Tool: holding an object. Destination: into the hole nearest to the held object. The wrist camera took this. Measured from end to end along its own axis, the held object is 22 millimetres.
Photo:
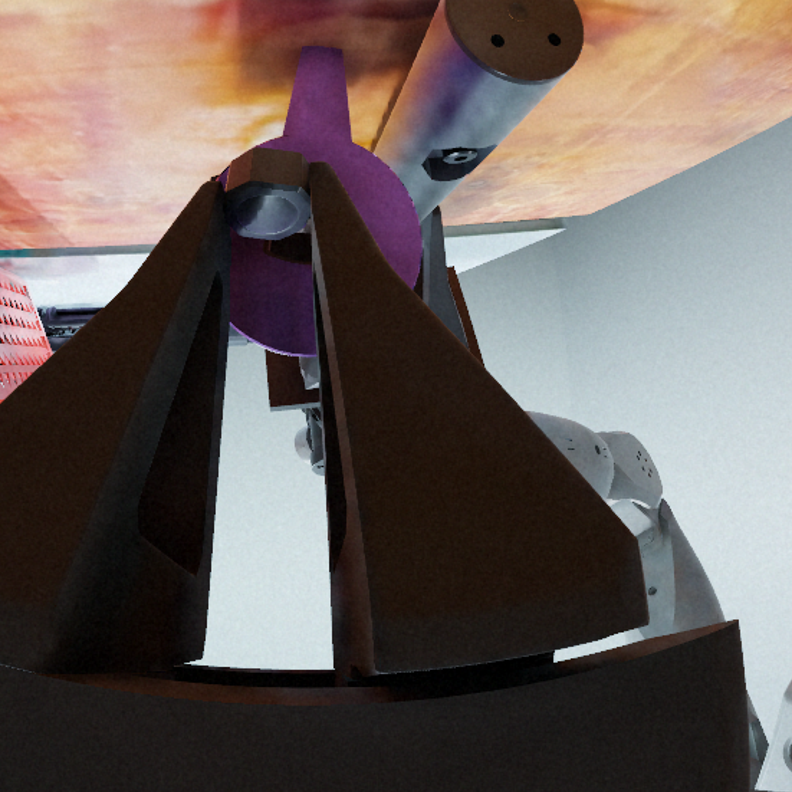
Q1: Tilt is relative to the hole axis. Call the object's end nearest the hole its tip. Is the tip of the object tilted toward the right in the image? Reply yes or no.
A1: no
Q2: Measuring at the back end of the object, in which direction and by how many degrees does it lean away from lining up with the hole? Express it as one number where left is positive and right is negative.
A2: -8°
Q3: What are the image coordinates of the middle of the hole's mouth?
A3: (310, 240)
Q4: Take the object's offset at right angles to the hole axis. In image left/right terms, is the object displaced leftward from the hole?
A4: Yes
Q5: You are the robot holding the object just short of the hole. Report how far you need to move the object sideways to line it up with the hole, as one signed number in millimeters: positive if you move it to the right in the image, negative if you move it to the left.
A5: +9.4 mm
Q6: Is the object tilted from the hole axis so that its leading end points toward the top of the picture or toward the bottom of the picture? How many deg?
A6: down, 10 degrees
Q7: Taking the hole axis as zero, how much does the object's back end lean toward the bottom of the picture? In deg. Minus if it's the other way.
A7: -10
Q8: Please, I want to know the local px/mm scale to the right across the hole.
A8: 5.3
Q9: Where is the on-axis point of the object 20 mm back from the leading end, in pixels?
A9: (275, 174)
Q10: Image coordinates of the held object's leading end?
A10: (260, 223)
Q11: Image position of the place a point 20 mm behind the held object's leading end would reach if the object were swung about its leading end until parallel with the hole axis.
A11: (257, 194)
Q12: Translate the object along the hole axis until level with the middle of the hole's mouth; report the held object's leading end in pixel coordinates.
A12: (260, 227)
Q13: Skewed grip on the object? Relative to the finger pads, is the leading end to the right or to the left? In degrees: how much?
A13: left, 12 degrees
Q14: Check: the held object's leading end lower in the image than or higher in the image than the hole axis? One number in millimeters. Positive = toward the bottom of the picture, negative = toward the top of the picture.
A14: -2.6
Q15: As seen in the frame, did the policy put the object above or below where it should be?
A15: Above
